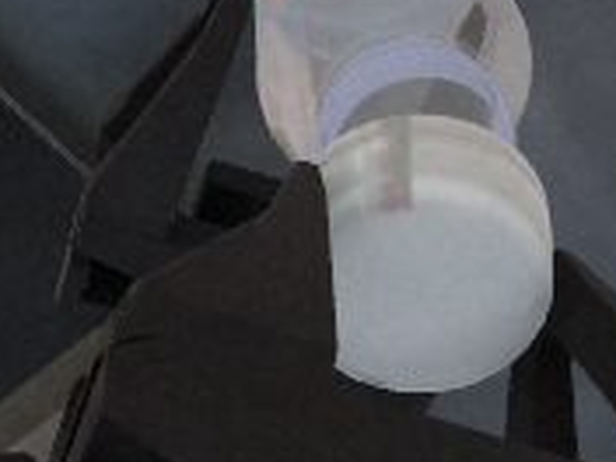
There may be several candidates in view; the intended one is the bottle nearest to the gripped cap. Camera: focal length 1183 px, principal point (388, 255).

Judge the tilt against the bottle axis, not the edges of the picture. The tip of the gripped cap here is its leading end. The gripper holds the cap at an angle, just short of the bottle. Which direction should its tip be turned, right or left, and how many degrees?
Left, 8 degrees
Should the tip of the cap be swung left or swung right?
It should be swung left.
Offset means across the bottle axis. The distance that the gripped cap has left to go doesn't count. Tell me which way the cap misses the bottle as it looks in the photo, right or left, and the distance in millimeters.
Left, 3.2 millimeters
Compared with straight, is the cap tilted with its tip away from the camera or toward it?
It's tilted with its tip toward the camera.
